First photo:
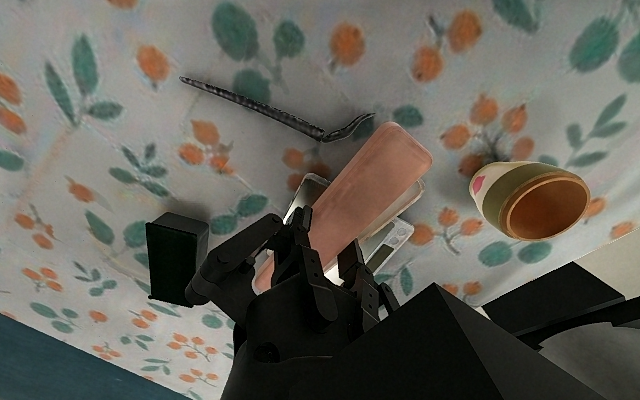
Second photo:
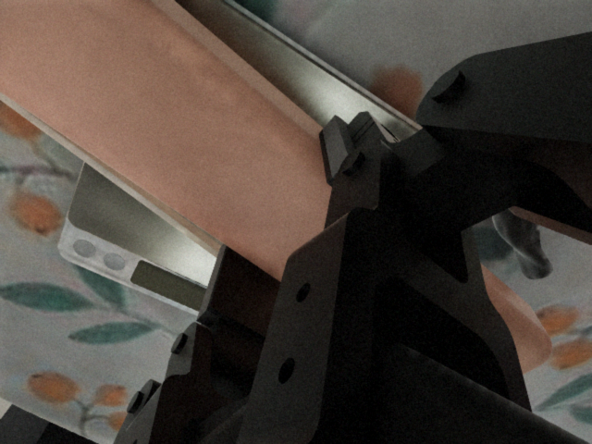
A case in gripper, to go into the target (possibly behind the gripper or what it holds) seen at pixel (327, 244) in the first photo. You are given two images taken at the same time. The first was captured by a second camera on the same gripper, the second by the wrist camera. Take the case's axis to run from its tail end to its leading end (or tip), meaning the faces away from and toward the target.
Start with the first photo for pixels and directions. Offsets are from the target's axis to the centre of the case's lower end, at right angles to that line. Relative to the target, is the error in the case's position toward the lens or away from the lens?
Toward the lens
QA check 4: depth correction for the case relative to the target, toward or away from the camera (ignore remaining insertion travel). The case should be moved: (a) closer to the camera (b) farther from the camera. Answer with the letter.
b
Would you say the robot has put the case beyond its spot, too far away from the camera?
No
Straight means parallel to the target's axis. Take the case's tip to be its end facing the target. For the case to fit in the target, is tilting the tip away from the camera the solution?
Yes
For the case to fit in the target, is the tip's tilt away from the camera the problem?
No
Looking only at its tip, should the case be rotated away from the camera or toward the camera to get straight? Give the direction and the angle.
Away from the camera, 2°
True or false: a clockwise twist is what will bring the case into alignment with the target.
True
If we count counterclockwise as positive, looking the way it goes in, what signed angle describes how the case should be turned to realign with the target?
-5°
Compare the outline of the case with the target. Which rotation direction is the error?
Counterclockwise
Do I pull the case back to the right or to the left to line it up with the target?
right
